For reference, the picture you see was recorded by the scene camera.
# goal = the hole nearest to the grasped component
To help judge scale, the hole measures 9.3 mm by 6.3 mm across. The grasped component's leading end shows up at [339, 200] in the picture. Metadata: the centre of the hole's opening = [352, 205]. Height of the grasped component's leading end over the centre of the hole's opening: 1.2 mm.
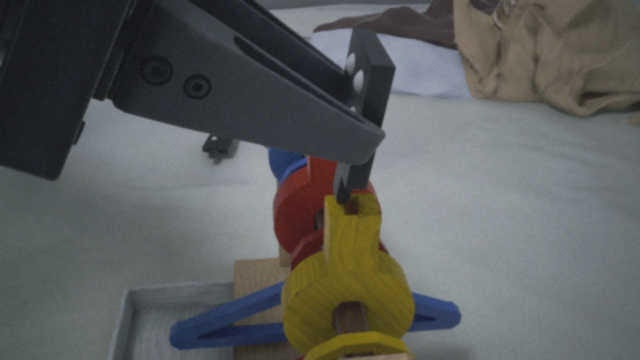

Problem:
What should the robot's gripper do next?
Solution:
Swing the grasped component's top 8° left, pivoting on its lower end. Move the grasped component 4.5 mm right and 1.1 mm to the near side. Then slide it straight in.

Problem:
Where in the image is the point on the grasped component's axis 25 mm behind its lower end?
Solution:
[353, 138]

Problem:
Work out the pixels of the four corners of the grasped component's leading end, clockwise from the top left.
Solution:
[332, 194], [343, 194], [347, 206], [335, 205]

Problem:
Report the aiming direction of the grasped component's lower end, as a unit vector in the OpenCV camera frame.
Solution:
[-0.15, 0.82, 0.55]

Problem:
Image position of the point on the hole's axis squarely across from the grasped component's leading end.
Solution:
[352, 202]

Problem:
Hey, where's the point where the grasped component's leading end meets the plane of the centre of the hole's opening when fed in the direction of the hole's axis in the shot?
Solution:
[339, 202]

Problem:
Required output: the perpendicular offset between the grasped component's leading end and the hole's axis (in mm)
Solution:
4.7
